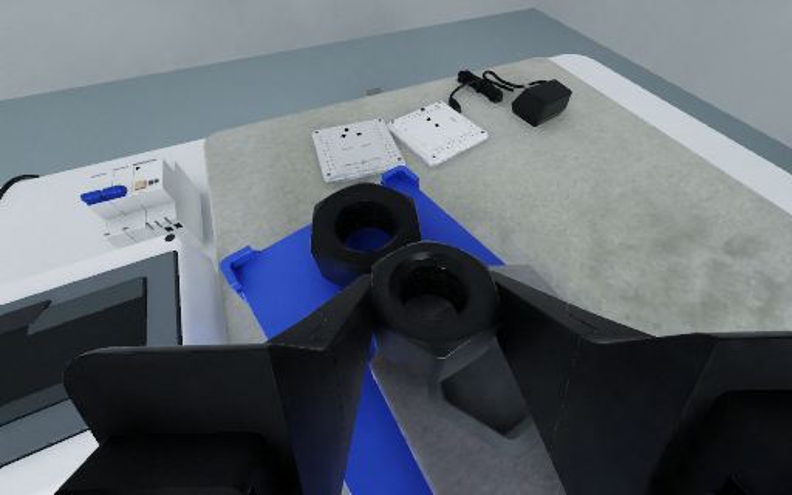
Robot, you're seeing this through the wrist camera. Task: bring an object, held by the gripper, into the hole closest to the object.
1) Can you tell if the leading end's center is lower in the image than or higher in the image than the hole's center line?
Higher

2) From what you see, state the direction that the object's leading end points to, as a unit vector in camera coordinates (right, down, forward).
[0.02, 0.67, 0.74]

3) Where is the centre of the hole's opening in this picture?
x=496, y=361

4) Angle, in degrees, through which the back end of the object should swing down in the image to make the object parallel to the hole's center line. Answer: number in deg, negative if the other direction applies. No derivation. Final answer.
9

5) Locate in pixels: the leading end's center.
x=428, y=323

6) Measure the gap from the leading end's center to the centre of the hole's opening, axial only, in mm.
3.6 mm

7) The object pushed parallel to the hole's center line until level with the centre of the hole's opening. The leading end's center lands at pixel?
x=427, y=326

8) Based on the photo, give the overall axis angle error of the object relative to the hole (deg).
9°
